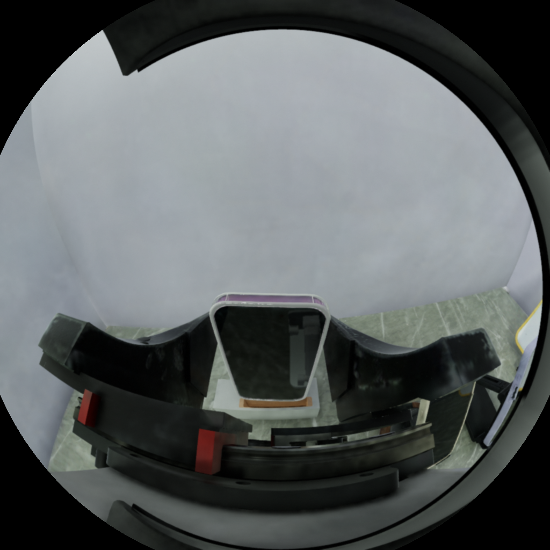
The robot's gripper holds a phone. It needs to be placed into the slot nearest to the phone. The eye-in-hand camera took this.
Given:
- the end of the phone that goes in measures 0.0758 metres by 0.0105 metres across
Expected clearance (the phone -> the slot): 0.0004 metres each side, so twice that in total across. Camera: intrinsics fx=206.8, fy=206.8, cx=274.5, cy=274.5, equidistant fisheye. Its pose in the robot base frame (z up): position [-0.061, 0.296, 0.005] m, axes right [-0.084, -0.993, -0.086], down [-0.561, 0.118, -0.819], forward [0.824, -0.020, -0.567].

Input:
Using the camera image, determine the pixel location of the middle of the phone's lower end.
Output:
[271, 397]

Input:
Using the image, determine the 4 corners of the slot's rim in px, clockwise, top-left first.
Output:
[244, 398], [307, 397], [307, 405], [243, 407]

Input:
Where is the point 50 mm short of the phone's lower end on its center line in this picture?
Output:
[271, 378]

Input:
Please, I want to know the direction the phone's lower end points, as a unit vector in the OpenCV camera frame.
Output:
[-0.01, 0.82, 0.57]

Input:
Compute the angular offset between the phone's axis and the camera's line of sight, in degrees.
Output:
21 degrees

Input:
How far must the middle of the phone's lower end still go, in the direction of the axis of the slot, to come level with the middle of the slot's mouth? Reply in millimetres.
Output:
Hard to tell at this size: about 11 to 38 mm. A closer look would settle it.

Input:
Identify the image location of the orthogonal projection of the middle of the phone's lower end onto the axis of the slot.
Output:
[274, 398]

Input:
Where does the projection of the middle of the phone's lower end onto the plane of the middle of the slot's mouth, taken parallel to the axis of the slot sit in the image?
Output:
[272, 401]

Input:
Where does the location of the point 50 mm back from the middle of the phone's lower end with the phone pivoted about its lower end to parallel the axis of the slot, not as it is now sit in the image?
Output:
[266, 378]

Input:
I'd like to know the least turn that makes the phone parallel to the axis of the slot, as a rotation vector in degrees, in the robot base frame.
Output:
[-5, 1, 0]

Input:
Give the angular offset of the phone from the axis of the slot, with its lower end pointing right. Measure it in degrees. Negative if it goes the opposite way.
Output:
-5

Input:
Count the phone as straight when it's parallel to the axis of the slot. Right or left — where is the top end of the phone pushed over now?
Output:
It is pushed over to the right.

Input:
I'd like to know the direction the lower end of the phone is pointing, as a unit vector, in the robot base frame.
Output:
[0.01, 0.09, -1.00]

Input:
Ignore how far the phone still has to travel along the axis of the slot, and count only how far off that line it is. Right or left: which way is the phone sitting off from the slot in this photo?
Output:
left

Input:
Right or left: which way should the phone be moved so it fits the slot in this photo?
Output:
right

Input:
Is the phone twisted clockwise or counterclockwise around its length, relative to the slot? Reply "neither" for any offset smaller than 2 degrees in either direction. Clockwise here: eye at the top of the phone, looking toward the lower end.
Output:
neither

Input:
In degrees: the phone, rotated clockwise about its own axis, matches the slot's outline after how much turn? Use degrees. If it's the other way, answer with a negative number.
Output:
-1

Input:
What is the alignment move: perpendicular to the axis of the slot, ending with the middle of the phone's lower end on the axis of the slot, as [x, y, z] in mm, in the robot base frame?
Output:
[-2.2, -2.8, 0.0]

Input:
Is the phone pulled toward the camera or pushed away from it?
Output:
pushed

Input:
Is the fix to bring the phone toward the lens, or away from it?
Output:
Toward the lens, 3 mm.
